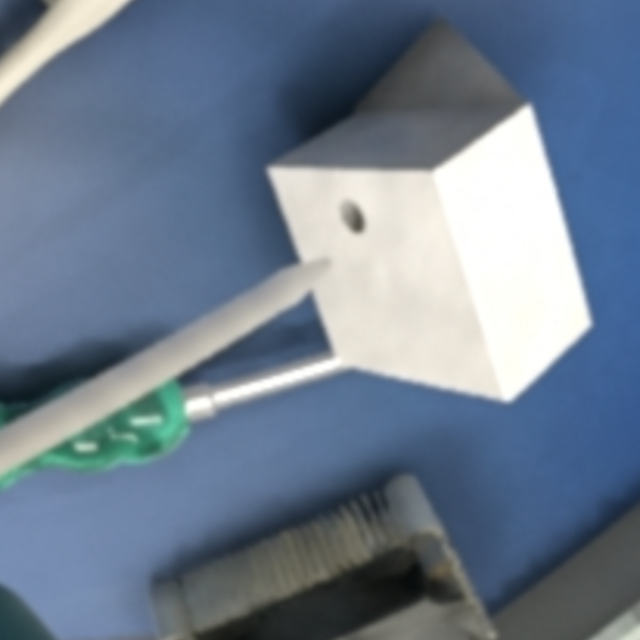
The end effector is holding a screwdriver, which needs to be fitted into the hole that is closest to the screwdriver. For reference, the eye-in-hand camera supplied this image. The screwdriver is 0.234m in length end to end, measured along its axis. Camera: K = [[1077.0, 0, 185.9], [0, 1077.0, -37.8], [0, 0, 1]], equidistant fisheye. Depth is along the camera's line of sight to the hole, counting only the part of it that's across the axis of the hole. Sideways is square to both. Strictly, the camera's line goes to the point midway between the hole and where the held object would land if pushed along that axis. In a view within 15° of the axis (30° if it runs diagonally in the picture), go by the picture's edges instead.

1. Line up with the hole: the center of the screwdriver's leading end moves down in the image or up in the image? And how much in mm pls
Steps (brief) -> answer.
Leading end at (329, 261), hole at (352, 216)
Gap along the axis ≈ 9.7 mm
Pushed straight in, it lands at (366, 236)
Its miss has a component of 24.2 px down in the image
Scale that way ≈ 5.28 px/mm
Offset = 24.2 / 5.28 = 4.6 mm
Answer: up, 4.6 mm
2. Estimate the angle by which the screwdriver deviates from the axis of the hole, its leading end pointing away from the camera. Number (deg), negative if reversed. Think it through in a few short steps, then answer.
If it were straight, the screwdriver would be seen about 58° from end-on
It's seen about 51° from end-on
Its back end leans 58 - 51 = 7° towards the camera, so its leading end points away from the camera
Answer: 7
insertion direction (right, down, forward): [0.77, -0.32, 0.55]
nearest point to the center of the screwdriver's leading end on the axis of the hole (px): (315, 240)
